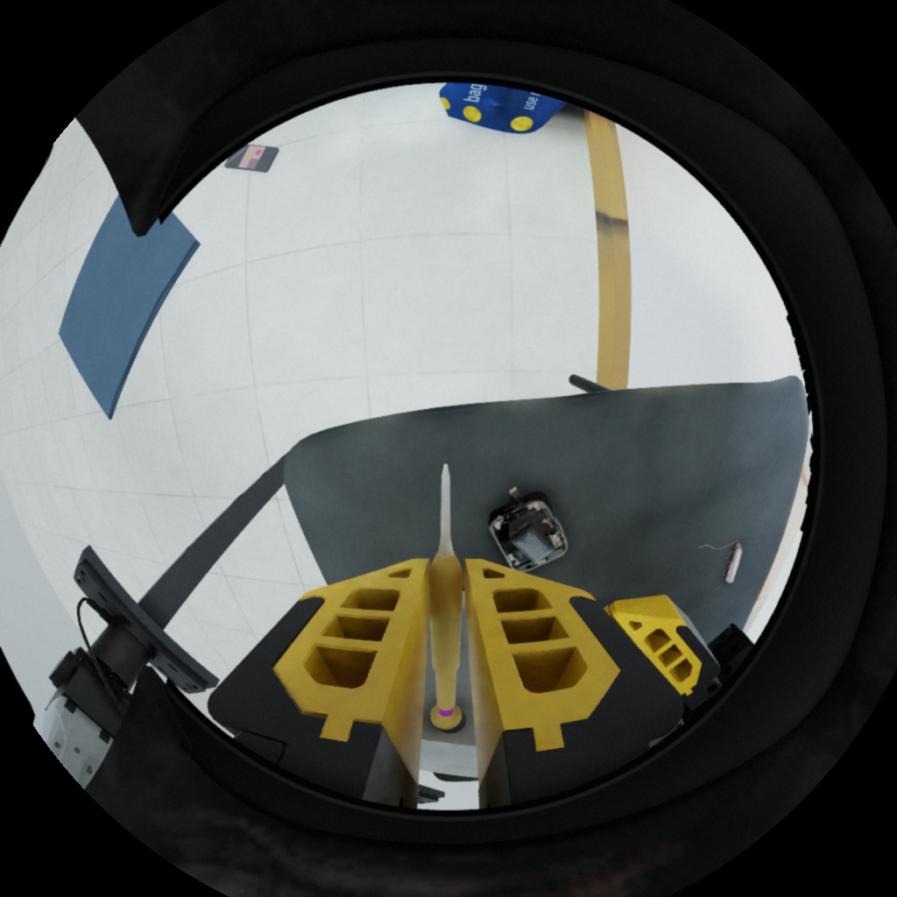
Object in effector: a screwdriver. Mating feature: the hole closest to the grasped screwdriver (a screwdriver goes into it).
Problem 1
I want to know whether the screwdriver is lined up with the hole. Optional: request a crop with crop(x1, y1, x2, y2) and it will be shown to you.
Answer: crop(400, 670, 500, 770)
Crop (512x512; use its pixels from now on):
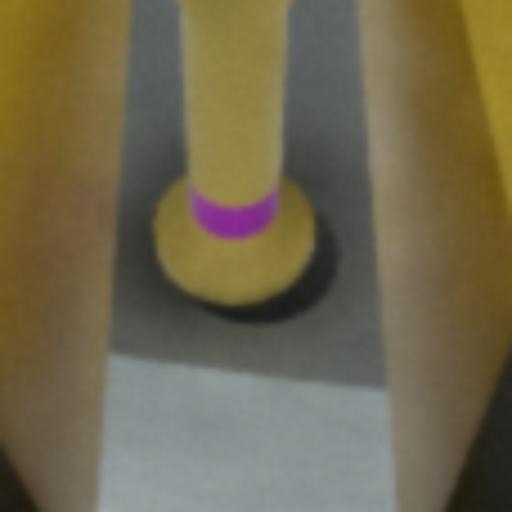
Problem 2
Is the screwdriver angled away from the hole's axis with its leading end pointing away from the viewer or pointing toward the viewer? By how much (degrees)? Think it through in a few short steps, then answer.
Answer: Leading end at (234, 242)
30 mm back along its center line: (234, 95)
If it were straight, that would be at (229, 89)
The difference has a component of 5.6 px toward the viewer
At about 10.42 px/mm, that's 5.6 / 10.42 = 0.5 mm
Its rear end leans asin(0.5 / 30) = 1° that way, so its leading end points away from the viewer
Final answer: Away, 1 deg
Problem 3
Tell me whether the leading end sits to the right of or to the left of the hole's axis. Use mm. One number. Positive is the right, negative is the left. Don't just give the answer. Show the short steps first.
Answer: Leading end at (234, 242), hole at (256, 256)
Gap along the axis ≈ 2.9 mm
Pushed straight in, it lands at (235, 255)
Its miss has a component of 21.6 px to the left
Scale that way ≈ 11.14 px/mm
Offset = 21.6 / 11.14 = 1.9 mm
Final answer: -1.9
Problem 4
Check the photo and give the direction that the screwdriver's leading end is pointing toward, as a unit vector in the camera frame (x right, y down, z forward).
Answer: [0.00, 0.93, 0.36]
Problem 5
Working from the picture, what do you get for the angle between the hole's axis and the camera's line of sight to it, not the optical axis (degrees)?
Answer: 25 deg
